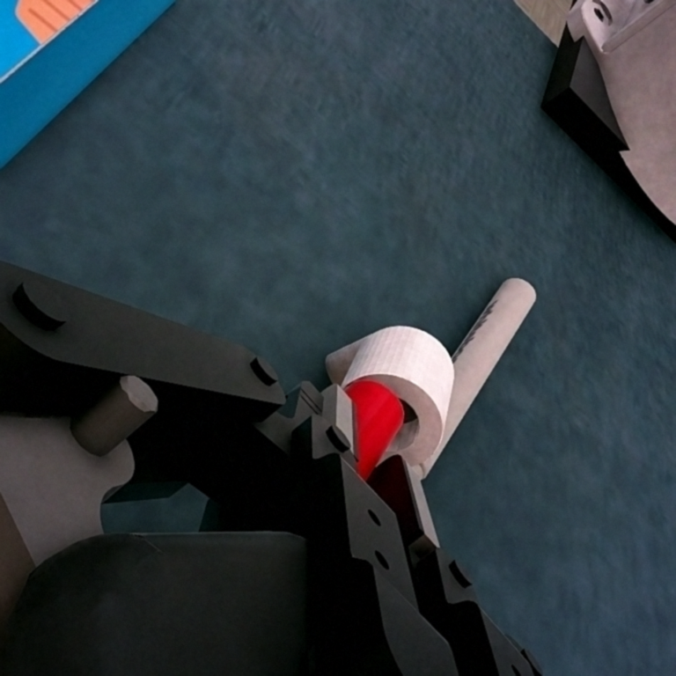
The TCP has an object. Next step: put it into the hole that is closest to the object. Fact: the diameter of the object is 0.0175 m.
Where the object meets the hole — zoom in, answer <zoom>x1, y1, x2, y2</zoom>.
<zoom>240, 260, 430, 450</zoom>
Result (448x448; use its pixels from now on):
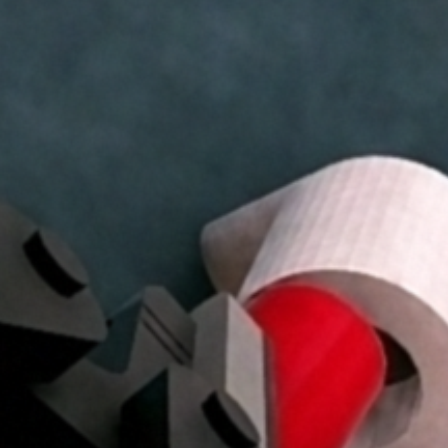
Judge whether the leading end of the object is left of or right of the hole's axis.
left
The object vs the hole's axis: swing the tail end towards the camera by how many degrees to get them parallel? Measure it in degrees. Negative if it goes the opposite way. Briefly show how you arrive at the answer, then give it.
Leading end at (317, 343)
10 mm back along its center line: (279, 396)
If it were straight, that would be at (299, 391)
The difference has a component of 13.1 px farther from the camera
At about 7.59 px/mm, that's 13.1 / 7.59 = 1.7 mm
Its tail end leans asin(1.7 / 10) = 10° that way, so its leading end points closer to the camera
Final answer: +10
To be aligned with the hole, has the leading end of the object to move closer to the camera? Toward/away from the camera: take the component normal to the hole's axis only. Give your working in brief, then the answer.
Leading end at (317, 343), hole at (343, 385)
Gap along the axis ≈ 3.0 mm
Pushed straight in, it lands at (322, 330)
Its miss has a component of 44.9 px closer to the camera
Scale that way ≈ 7.22 px/mm
Offset = 44.9 / 7.22 = 6.2 mm
Final answer: no
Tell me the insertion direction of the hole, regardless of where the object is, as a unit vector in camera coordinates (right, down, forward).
[0.25, -0.43, 0.87]
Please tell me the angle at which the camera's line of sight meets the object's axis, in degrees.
45°
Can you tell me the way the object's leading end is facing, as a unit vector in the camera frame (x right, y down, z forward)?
[0.45, -0.50, 0.74]
